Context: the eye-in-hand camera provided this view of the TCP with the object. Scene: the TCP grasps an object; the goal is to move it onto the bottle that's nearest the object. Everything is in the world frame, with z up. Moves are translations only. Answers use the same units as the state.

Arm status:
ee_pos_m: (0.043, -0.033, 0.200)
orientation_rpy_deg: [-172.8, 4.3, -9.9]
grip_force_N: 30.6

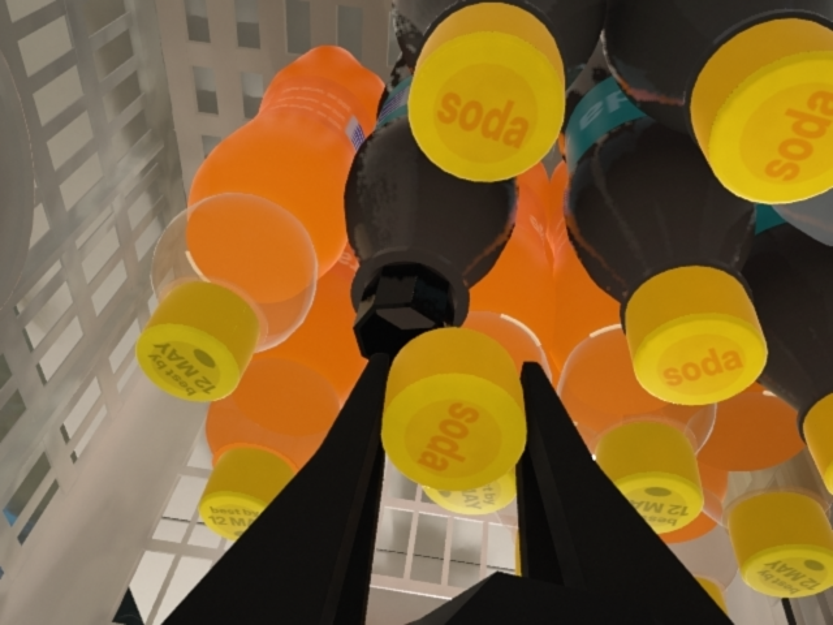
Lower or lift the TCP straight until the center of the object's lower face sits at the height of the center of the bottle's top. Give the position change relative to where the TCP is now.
(0.000, 0.000, -0.015)
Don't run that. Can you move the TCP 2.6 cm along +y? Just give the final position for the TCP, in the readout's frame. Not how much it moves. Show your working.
Now at (0.043, -0.033, 0.200)
Move by (0.000, 0.026, 0.000)
x: 0.043 + 0.000 = 0.043
y: -0.033 + 0.026 = -0.007
z: 0.200 + 0.000 = 0.200
Answer: (0.043, -0.007, 0.200)
